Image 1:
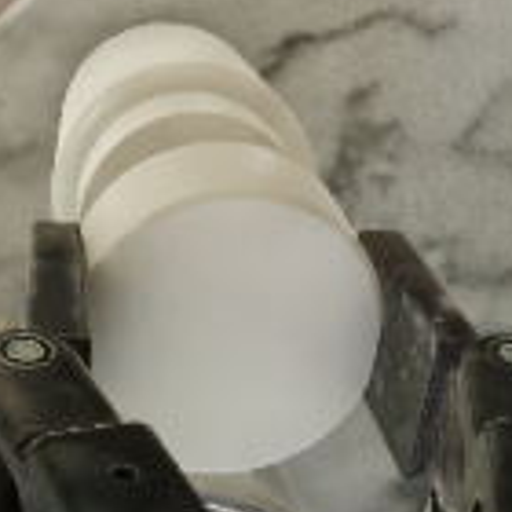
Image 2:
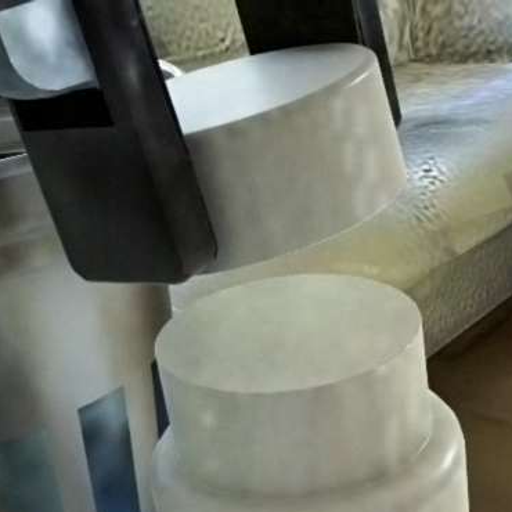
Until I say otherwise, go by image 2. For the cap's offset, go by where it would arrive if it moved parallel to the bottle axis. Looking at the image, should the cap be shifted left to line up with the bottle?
No

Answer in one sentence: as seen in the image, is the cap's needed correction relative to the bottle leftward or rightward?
Its needed correction is rightward.

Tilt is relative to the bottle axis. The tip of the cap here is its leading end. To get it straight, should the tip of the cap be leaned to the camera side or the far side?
Lean it 2° to the far side.

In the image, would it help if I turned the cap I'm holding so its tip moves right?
No

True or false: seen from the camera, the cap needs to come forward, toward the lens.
True

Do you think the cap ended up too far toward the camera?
No
